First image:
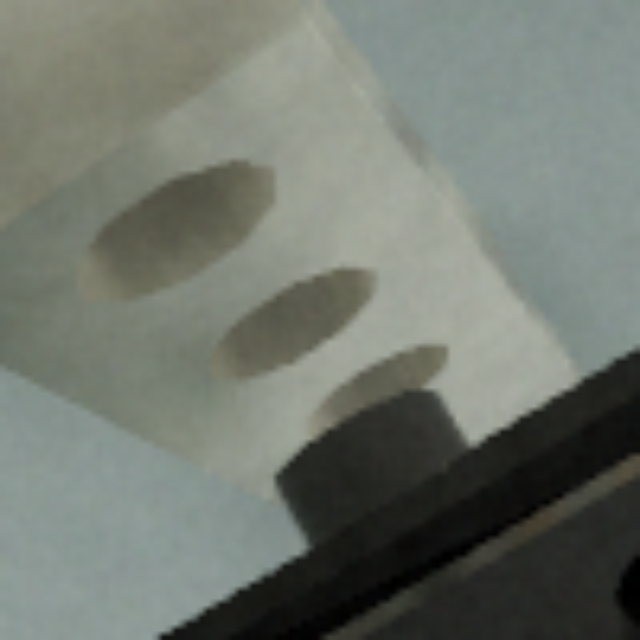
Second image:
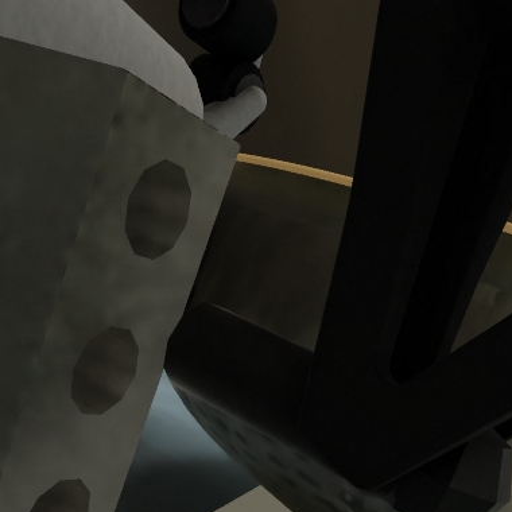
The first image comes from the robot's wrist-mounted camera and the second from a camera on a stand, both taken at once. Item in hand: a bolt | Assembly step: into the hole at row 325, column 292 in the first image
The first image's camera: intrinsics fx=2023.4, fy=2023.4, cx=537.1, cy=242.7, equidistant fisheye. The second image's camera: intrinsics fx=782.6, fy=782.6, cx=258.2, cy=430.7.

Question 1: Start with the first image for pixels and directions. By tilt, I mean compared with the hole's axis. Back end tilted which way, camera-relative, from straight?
Away from the camera.

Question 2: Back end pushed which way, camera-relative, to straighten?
Toward the camera.

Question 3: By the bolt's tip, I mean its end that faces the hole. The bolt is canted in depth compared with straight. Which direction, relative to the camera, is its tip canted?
Toward the camera

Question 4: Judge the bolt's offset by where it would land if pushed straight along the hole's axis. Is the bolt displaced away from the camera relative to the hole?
No
